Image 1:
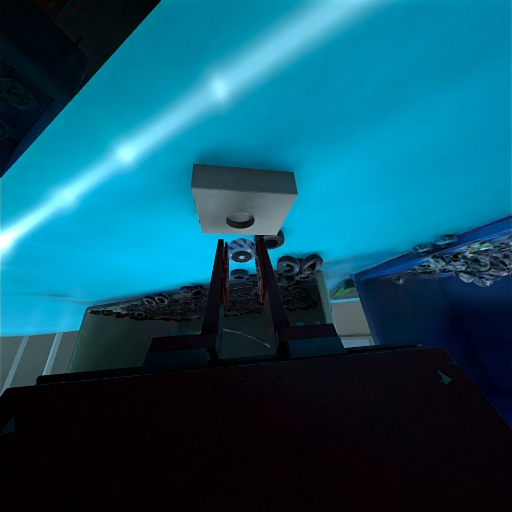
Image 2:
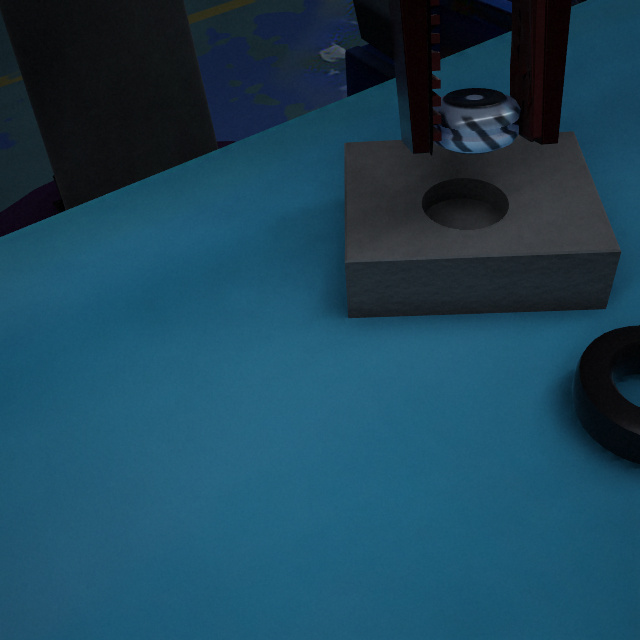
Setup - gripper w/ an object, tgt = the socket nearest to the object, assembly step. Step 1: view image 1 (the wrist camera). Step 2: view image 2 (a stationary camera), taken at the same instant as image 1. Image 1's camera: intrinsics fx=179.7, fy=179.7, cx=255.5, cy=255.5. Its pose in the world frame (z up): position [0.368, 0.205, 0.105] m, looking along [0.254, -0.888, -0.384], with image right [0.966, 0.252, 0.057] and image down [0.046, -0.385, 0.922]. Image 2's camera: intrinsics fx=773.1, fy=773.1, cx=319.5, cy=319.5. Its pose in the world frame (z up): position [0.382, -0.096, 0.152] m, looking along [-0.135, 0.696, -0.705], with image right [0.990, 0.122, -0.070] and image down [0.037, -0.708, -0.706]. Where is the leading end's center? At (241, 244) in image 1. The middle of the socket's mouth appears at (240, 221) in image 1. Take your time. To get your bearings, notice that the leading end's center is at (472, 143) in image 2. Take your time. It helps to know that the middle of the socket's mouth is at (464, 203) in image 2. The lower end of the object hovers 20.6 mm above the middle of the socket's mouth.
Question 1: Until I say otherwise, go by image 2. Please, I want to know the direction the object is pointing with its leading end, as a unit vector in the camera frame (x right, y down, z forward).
[0.07, 0.84, 0.54]

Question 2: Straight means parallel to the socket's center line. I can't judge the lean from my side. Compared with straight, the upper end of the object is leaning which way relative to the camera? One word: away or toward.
away

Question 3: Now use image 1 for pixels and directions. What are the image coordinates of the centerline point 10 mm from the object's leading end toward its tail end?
(241, 255)

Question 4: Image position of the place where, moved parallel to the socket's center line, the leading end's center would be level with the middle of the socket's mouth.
(240, 222)

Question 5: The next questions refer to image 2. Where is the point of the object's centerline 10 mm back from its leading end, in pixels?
(474, 104)

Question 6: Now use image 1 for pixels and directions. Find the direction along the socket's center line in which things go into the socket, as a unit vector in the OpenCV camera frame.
[-0.06, -0.92, 0.38]

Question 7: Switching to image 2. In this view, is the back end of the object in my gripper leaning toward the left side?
Yes

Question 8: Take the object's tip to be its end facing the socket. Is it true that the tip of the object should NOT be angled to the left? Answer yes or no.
no

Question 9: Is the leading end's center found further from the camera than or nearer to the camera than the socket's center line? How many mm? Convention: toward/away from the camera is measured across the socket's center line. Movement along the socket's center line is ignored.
2.4 mm nearer

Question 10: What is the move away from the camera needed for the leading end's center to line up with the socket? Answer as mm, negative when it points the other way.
+2.4

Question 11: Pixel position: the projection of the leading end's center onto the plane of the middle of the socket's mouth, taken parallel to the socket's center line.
(467, 208)

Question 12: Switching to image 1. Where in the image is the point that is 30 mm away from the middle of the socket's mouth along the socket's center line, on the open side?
(241, 254)

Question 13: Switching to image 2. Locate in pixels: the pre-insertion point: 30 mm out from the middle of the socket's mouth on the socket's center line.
(472, 105)

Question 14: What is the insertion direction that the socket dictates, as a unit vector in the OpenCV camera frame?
[0.07, 0.71, 0.71]
